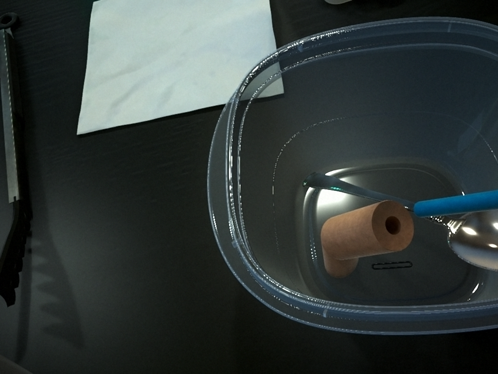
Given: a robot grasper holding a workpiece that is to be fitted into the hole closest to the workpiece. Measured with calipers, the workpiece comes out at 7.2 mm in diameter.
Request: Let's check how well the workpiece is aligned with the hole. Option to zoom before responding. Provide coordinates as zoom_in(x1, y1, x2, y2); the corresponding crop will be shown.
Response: zoom_in(350, 160, 470, 280)
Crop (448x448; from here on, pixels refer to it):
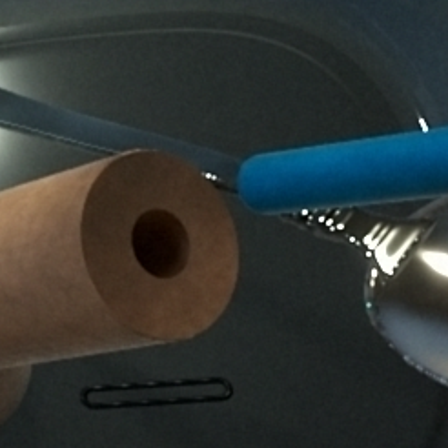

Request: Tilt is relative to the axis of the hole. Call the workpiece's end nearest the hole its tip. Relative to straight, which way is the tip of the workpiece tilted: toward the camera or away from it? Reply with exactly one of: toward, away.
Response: toward

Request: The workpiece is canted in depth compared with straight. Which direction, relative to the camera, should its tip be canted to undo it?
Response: Away from the camera

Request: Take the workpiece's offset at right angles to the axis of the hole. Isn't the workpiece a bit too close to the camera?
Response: No

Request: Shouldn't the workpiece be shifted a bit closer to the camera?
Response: Yes

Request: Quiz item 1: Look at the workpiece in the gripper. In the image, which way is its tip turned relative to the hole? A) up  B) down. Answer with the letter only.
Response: A

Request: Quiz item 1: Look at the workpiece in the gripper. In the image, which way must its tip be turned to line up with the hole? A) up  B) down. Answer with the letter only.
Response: B

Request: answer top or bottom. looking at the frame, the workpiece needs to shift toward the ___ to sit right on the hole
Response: bottom

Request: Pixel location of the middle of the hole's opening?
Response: [160, 243]

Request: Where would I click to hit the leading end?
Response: [256, 185]

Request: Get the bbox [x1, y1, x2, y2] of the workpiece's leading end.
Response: [233, 155, 279, 215]

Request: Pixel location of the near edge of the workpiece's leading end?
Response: [234, 191]

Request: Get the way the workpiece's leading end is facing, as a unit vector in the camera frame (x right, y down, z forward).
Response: [-0.41, 0.13, 0.90]

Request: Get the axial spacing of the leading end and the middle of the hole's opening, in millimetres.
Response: 8 mm

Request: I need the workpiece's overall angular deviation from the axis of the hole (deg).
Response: 6°
